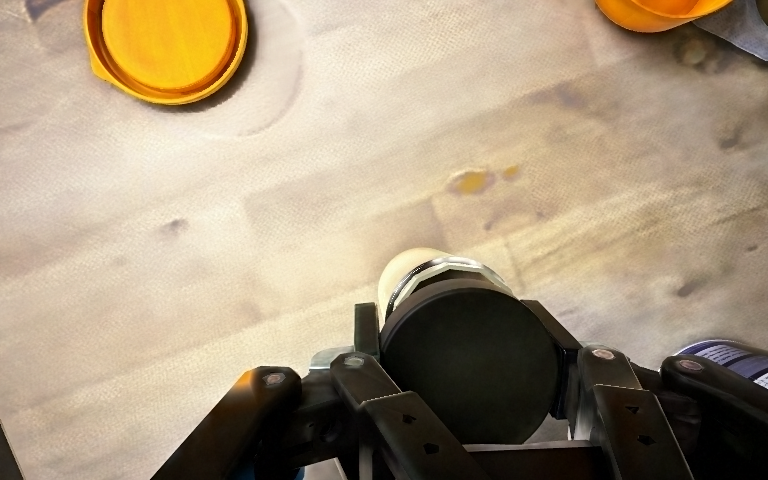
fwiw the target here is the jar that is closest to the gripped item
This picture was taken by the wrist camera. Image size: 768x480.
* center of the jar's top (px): (458, 330)
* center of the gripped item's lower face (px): (459, 361)
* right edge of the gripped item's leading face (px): (543, 360)
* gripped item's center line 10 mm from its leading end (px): (466, 375)
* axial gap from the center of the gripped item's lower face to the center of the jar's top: 18.3 mm
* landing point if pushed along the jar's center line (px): (448, 345)
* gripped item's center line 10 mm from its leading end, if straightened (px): (466, 372)
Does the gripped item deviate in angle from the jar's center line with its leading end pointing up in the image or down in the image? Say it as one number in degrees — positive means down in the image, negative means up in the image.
-5.1
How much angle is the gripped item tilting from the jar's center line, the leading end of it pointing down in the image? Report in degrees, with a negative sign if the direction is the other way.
-5.1
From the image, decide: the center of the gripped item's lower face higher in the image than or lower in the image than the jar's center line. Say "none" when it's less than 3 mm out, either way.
lower
